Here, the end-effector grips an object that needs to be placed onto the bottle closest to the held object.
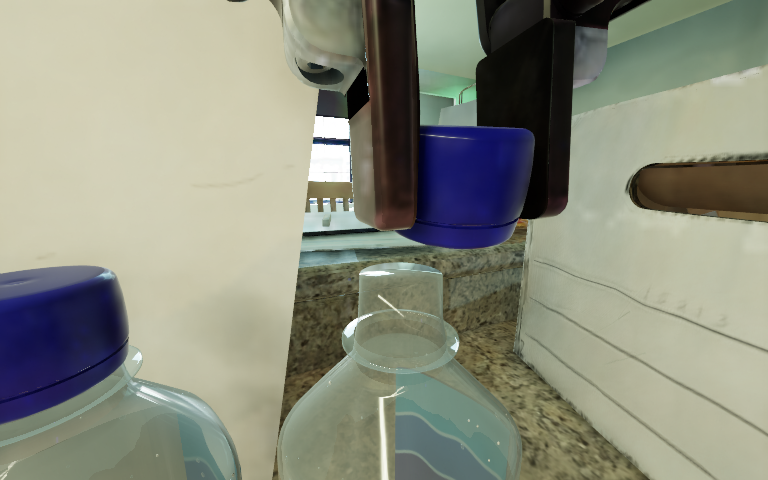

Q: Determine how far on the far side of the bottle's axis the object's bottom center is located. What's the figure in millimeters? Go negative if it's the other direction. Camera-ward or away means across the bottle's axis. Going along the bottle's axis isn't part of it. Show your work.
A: Bottom at (447, 225), bottle at (400, 272)
Gap along the axis ≈ 14.5 mm
Pushed straight on, it lands at (445, 284)
Its miss has a component of 9.2 px closer to the camera
Scale that way ≈ 1.2 px/mm
Offset = 9.2 / 1.2 = 7.7 mm
Answer: -7.7

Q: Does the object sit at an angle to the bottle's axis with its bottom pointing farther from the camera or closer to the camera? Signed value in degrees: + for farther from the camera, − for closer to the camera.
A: 11

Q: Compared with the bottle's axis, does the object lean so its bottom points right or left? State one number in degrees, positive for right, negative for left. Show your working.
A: Bottom at (447, 225)
20 mm back along its center line: (458, 135)
If it were straight, that would be at (451, 136)
The difference has a component of 5.4 px right
At about 4.74 px/mm, that's 5.4 / 4.74 = 1.1 mm
Its upper end leans asin(1.1 / 20) = 3° that way, so its bottom points left
Answer: -3

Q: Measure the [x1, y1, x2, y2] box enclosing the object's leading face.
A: [386, 208, 512, 250]

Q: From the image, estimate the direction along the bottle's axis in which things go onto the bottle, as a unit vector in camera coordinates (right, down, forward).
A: [0.00, 0.98, 0.19]

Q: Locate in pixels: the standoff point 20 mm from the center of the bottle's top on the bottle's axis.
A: (401, 200)

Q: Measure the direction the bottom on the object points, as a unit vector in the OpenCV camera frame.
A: [-0.03, 0.92, 0.38]

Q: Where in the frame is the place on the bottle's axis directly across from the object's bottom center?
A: (401, 220)
